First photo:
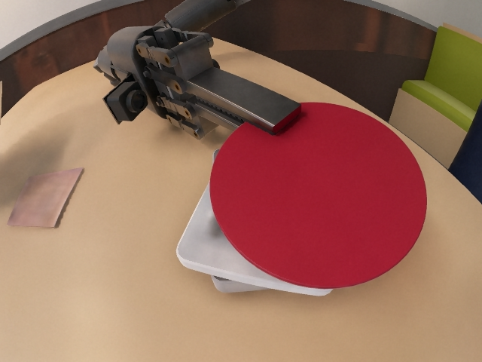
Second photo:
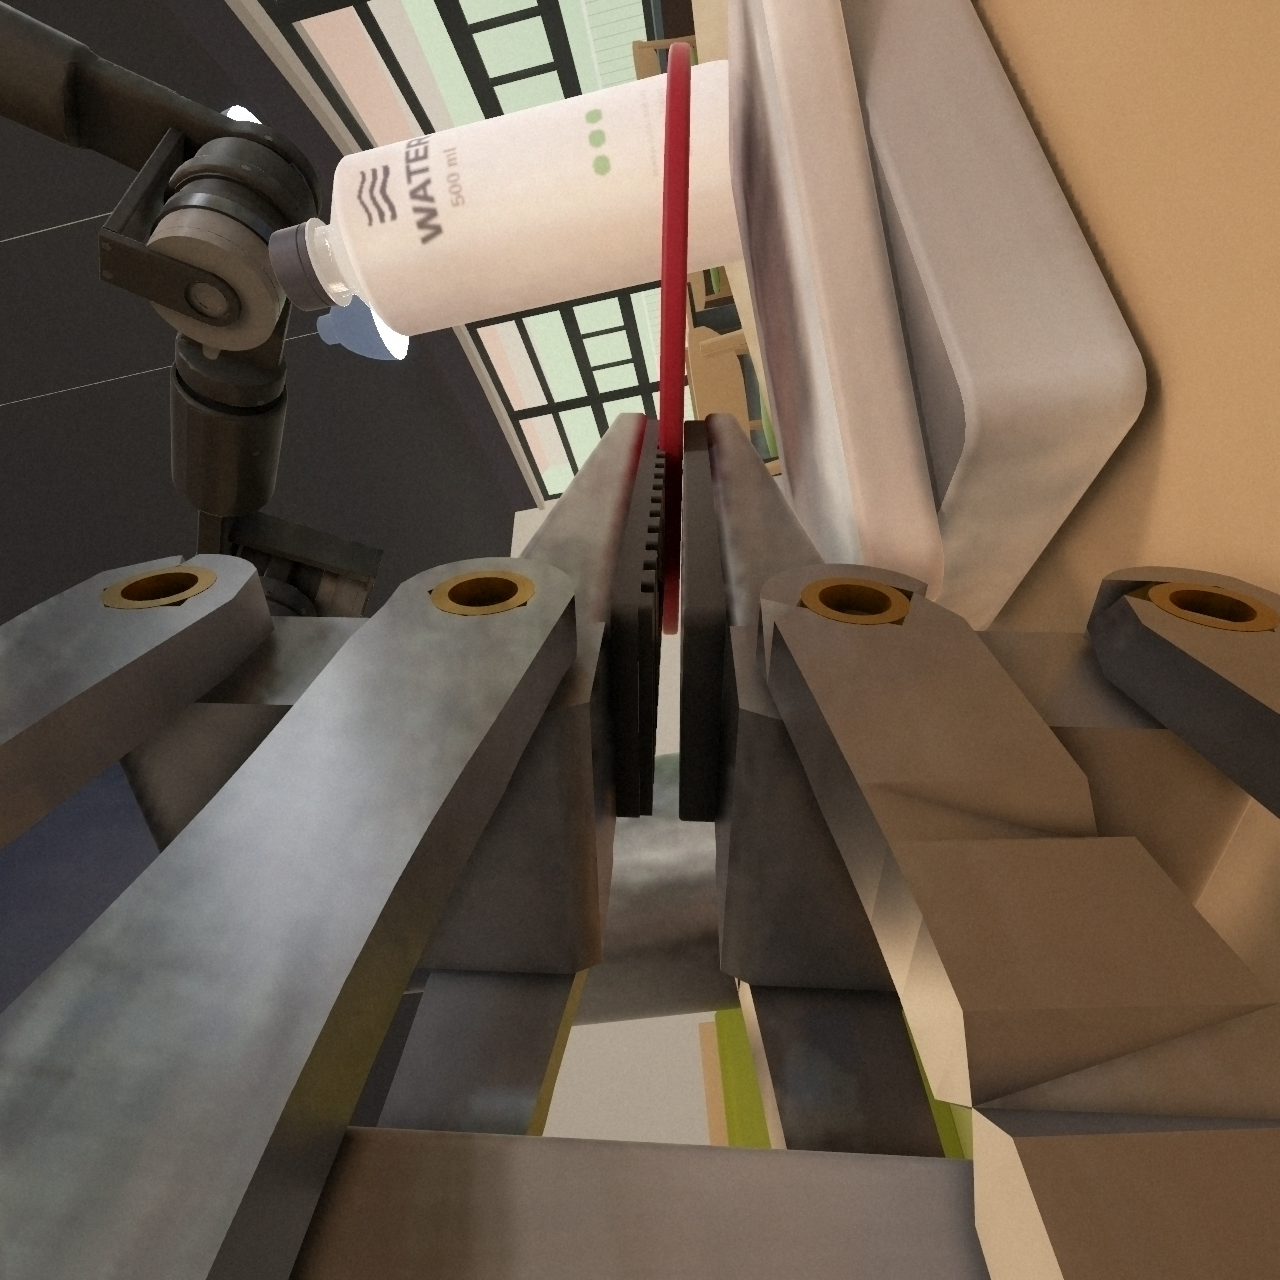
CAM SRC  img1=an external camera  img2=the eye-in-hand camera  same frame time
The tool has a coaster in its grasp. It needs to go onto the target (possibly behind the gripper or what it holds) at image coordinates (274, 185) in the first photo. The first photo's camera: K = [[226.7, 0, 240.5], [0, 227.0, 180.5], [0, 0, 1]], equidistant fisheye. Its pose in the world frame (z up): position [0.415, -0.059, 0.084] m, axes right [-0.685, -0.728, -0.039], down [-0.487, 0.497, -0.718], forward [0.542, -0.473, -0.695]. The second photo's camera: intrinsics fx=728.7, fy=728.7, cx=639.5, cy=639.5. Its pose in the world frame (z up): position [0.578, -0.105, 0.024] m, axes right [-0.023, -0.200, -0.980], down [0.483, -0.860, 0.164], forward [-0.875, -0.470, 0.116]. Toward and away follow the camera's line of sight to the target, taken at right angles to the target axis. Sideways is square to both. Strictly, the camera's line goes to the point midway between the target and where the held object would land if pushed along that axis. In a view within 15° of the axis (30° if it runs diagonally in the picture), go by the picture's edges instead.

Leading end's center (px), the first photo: (322, 172)
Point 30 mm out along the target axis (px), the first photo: (278, 129)
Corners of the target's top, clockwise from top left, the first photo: (236, 127), (334, 140), (339, 293), (169, 257)
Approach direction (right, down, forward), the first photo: [0.04, 0.72, 0.69]
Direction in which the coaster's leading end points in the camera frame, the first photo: [0.16, 0.59, 0.79]
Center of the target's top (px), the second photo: (778, 323)
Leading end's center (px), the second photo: (683, 376)
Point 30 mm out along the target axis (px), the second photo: (582, 365)
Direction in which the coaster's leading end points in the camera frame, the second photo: [1.00, 0.02, -0.05]
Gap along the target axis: 15.1 mm
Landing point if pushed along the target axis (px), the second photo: (768, 358)
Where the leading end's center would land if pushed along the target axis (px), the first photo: (315, 197)

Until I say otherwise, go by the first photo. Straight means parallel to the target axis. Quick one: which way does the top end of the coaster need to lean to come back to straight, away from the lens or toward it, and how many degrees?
Away from the lens, 11°

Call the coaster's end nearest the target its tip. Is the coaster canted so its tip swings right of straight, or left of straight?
Right

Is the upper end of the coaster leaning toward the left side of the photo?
Yes

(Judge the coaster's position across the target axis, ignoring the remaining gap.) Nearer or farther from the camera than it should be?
nearer
